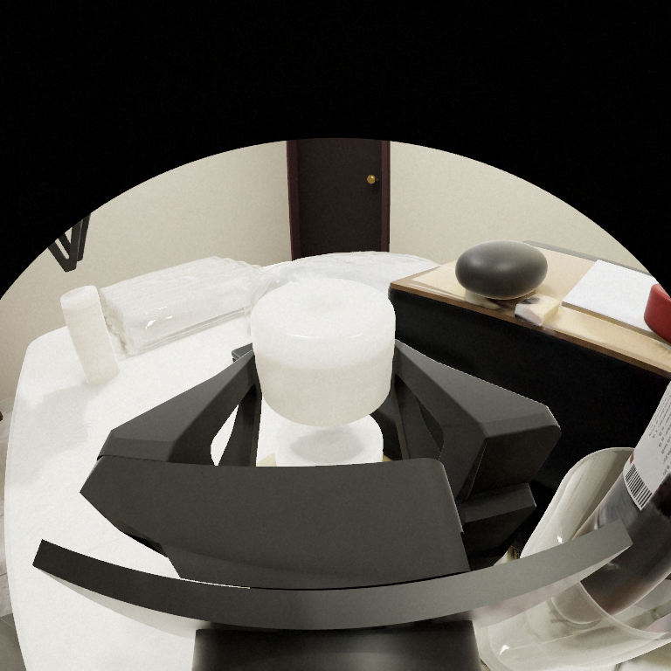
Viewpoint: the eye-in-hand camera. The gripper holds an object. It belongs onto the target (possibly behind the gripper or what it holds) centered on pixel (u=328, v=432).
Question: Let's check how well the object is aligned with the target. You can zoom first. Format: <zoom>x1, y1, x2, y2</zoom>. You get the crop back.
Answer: <zoom>190, 210, 530, 550</zoom>
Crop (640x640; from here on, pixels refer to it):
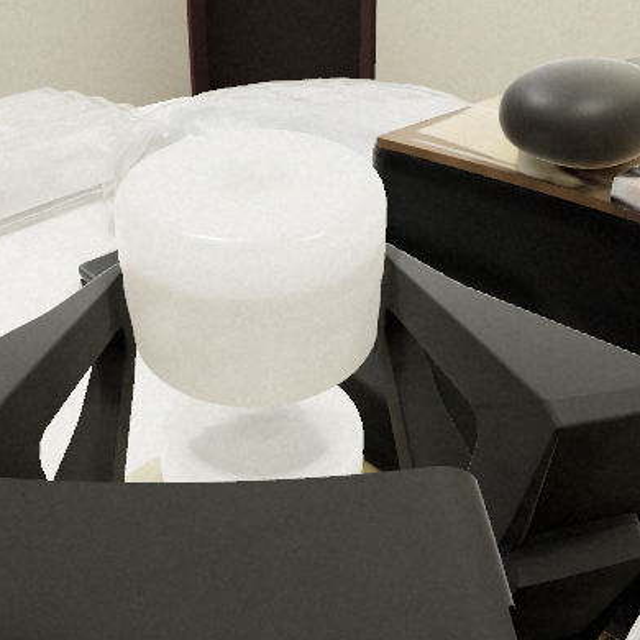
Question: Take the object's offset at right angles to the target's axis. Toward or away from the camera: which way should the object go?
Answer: Away from the camera
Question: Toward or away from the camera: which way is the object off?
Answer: Toward the camera
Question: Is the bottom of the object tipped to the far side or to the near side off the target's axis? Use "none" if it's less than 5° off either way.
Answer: far side
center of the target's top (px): (260, 418)
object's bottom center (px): (255, 316)
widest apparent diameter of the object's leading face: 243 px
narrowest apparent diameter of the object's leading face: 157 px
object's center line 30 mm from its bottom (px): (249, 196)
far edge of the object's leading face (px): (252, 249)
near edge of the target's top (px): (263, 492)
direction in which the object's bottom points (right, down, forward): [0.02, 0.84, 0.54]
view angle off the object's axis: 50°
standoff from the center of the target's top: 32.6 mm
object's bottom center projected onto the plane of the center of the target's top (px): (260, 425)
